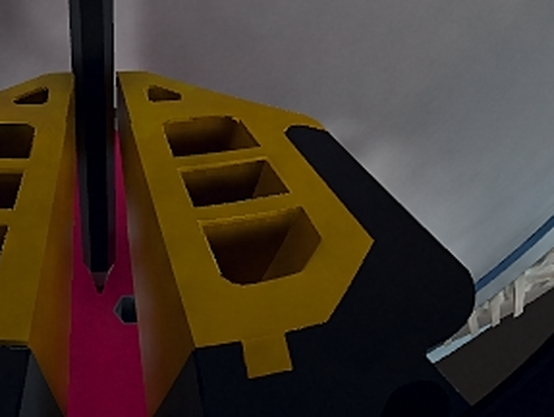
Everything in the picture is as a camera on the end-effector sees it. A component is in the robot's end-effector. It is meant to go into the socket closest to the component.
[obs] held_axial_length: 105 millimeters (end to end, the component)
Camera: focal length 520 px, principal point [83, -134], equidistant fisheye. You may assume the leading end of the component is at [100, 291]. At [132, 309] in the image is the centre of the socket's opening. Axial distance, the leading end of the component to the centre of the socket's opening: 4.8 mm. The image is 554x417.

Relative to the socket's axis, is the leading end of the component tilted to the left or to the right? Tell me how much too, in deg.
Right, 1.4 degrees
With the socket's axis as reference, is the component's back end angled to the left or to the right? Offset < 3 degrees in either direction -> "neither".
neither
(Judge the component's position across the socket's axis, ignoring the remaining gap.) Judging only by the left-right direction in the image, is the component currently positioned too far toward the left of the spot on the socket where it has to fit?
Yes
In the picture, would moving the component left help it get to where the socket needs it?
No
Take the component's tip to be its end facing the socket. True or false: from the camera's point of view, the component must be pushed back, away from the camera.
False
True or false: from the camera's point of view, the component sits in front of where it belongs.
False
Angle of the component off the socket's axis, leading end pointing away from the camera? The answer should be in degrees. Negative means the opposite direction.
-9.3
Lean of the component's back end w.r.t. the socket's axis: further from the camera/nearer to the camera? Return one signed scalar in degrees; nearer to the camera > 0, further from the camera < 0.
-9.3
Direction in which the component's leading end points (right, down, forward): [0.04, 0.99, 0.14]
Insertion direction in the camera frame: [0.02, 0.95, 0.30]
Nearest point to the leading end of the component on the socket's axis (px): [133, 301]
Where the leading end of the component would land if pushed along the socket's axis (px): [100, 299]
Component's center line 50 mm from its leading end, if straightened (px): [99, 172]
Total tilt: 9.4 degrees
